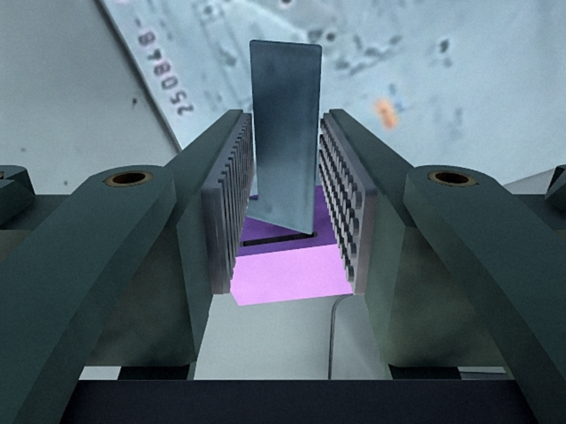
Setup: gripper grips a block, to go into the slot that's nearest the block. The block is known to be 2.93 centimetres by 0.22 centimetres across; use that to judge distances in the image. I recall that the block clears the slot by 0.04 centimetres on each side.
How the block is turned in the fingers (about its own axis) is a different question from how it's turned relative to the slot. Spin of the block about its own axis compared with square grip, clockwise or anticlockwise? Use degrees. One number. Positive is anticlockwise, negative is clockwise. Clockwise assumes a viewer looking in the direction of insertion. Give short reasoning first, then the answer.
Across its leading end, its midline runs from (246, 215) to (311, 235)
Square in the fingers, that would run from (241, 224) to (314, 226)
So it's rolled about 25° clockwise
So: -25

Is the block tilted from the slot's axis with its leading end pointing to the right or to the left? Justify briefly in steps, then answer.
Leading end at (277, 225)
50 mm back along its center line: (281, 94)
If it were straight, that would be at (242, 112)
The difference has a component of 44.7 px to the right
At about 3.32 px/mm, that's 44.7 / 3.32 = 13.5 mm
Its rear end leans asin(13.5 / 50) = 16° that way, so its leading end points to the left
So: Left

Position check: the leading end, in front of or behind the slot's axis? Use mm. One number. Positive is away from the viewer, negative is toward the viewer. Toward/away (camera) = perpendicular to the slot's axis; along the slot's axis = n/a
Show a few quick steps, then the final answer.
Leading end at (277, 225), slot at (277, 239)
Gap along the axis ≈ 10.7 mm
Pushed straight in, it lands at (283, 242)
Its miss has a component of 4.2 px toward the viewer
Scale that way ≈ 1.84 px/mm
Offset = 4.2 / 1.84 = 2.3 mm
So: -2.3

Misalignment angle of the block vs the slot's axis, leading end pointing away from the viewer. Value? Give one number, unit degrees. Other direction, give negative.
-10

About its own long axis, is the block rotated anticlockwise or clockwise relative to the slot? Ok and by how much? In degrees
Clockwise, 25°

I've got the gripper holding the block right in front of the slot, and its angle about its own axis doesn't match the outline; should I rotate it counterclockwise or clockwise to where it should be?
Rotate it 25° counterclockwise.

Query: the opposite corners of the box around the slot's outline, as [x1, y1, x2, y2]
[242, 231, 314, 246]

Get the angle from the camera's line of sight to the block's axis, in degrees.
55°

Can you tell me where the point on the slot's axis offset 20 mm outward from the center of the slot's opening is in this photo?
(267, 206)
